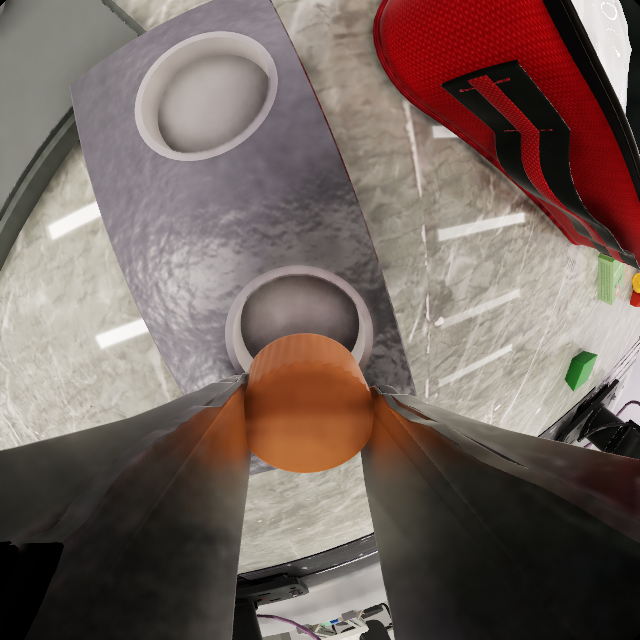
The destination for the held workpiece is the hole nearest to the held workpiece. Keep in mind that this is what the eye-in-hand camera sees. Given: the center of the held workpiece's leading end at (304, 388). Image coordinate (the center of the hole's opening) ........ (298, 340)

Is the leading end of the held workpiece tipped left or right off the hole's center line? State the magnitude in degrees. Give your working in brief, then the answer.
Leading end at (304, 388)
10 mm back along its center line: (306, 411)
If it were straight, that would be at (304, 412)
The difference has a component of 2.6 px right
At about 4.74 px/mm, that's 2.6 / 4.74 = 0.5 mm
Its rear end leans asin(0.5 / 10) = 3° that way, so its leading end points left
Answer: 3° left

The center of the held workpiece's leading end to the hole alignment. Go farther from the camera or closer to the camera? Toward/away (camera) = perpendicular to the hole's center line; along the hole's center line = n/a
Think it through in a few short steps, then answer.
Leading end at (304, 388), hole at (298, 340)
Gap along the axis ≈ 2.0 mm
Pushed straight in, it lands at (304, 384)
Its miss has a component of 43.6 px farther from the camera
Scale that way ≈ 3.78 px/mm
Offset = 43.6 / 3.78 = 11.5 mm
Answer: closer
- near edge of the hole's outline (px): (301, 273)
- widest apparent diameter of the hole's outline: 133 px
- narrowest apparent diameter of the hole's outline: 123 px
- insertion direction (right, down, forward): [-0.04, -0.30, 0.95]
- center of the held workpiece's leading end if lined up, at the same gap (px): (298, 343)
